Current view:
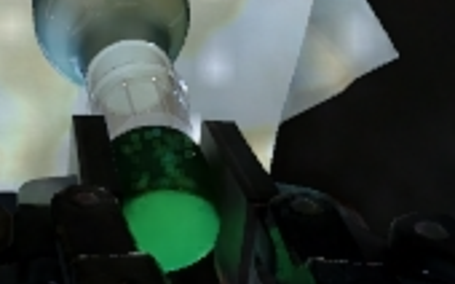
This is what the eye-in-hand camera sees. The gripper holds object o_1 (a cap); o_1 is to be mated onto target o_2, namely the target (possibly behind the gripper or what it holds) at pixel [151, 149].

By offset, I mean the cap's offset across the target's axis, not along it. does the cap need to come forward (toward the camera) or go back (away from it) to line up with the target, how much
forward, 3.7 mm
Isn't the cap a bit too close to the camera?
No
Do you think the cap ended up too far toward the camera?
No
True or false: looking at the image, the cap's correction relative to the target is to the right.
True
